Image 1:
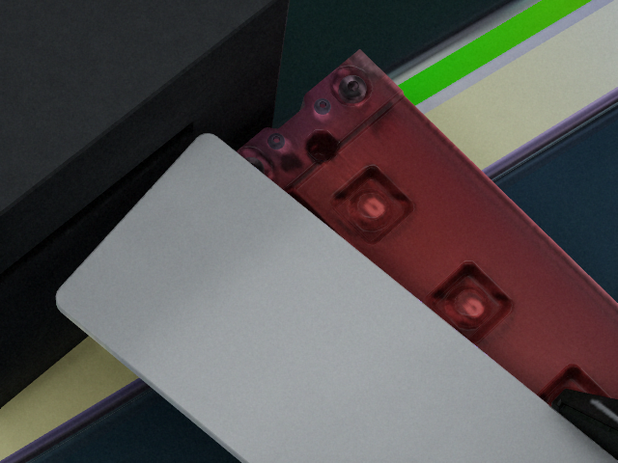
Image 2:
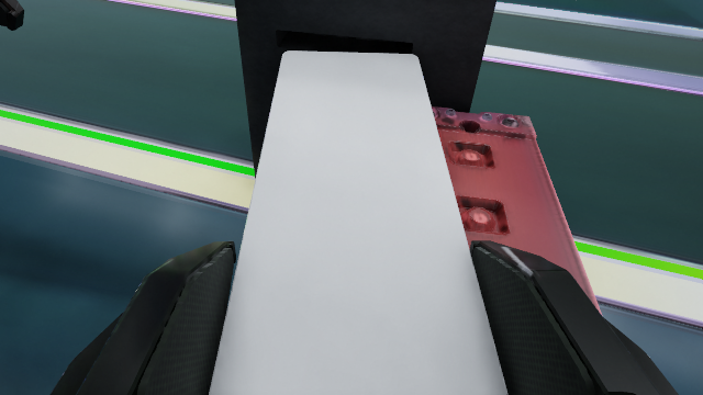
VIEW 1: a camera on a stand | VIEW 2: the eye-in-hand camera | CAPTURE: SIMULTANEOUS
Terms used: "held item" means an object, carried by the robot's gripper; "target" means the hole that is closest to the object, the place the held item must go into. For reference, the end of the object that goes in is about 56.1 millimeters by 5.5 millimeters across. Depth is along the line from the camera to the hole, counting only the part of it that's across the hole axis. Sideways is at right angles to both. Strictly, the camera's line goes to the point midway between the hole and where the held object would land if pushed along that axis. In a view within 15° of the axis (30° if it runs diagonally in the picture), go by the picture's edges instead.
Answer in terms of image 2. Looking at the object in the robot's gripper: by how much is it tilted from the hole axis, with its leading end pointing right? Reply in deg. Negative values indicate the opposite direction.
-10

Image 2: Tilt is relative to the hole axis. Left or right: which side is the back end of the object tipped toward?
Right

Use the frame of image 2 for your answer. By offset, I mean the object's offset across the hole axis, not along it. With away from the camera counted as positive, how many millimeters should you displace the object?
-1.0 mm

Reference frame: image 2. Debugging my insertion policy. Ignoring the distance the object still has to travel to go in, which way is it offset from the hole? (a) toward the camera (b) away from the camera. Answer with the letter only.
b

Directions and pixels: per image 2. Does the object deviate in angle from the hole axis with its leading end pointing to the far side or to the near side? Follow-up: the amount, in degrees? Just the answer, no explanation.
1 deg to the near side
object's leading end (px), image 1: (129,213)
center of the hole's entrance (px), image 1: (98,202)
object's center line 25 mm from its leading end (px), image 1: (210,280)
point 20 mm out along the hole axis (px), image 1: (155,263)
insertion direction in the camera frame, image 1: [-0.68, -0.71, 0.20]
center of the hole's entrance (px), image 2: (343,45)
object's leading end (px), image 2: (350,57)
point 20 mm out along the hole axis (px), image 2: (335,64)
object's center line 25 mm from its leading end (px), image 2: (351,87)
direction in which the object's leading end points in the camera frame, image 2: [-0.01, -0.69, 0.72]
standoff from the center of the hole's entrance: 6.0 mm
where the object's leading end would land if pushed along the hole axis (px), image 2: (352,52)
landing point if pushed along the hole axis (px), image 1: (112,195)

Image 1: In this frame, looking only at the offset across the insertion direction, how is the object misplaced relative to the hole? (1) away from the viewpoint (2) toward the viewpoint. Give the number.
1

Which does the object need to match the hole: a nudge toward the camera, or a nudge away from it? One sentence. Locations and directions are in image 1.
It needs a nudge toward the camera.
